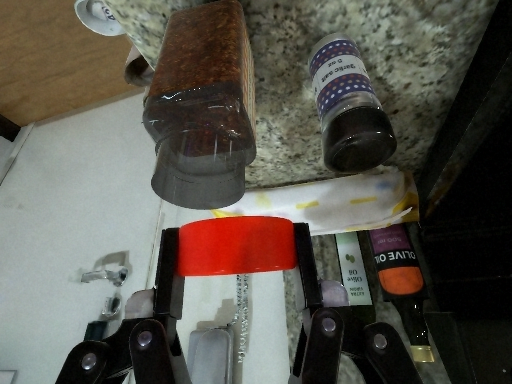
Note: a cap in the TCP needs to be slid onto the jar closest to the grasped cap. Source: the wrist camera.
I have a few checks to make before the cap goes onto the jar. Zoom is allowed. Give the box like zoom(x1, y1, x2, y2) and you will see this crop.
zoom(60, 40, 370, 350)
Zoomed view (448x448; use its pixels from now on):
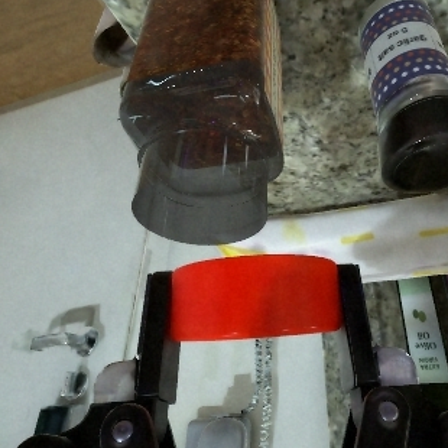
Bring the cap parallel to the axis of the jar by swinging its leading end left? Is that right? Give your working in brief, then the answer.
Leading end at (255, 269)
20 mm back along its center line: (257, 329)
If it were straight, that would be at (254, 327)
The difference has a component of 4.2 px right
At about 3.06 px/mm, that's 4.2 / 3.06 = 1.4 mm
Its tail end leans asin(1.4 / 20) = 4° that way, so its leading end points left
So: No
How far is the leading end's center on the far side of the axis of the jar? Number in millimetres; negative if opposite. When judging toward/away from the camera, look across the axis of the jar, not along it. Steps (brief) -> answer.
Leading end at (255, 269), jar at (201, 216)
Gap along the axis ≈ 22.5 mm
Pushed straight on, it lands at (256, 213)
Its miss has a component of 6.2 px toward the camera
Scale that way ≈ 1.34 px/mm
Offset = 6.2 / 1.34 = 4.6 mm
So: -4.6
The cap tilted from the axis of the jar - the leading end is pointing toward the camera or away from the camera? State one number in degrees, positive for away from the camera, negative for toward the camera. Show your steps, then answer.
If it were straight, the cap would be seen about 68° from end-on
It's seen about 81° from end-on
Its tail end leans 81 - 68 = 13° away from the camera, so its leading end points toward the camera
So: -13
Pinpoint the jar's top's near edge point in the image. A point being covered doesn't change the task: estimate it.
(198, 177)
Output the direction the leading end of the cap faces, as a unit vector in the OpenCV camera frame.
[-0.05, -0.96, 0.28]
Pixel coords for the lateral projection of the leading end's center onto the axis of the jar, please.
(195, 272)
